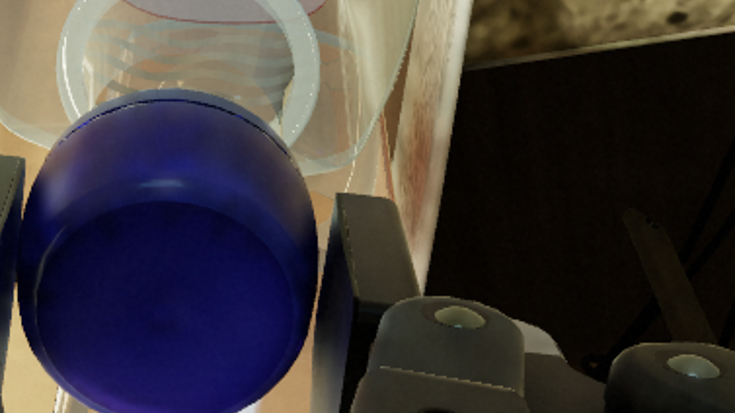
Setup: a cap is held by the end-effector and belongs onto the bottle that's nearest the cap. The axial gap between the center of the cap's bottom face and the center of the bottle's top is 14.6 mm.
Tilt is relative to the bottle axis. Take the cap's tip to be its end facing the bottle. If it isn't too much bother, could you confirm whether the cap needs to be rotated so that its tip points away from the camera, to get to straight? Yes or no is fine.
No

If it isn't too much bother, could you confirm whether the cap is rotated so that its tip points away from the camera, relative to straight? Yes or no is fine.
Yes

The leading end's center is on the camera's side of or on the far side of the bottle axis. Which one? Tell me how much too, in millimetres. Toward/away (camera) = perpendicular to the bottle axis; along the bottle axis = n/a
Far side, 0.6 mm
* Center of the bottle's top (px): [183, 142]
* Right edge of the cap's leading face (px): [308, 220]
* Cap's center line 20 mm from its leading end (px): [165, 304]
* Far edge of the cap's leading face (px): [162, 327]
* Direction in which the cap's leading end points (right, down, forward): [0.02, -0.46, 0.89]
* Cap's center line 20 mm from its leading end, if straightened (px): [163, 312]
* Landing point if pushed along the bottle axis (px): [176, 146]
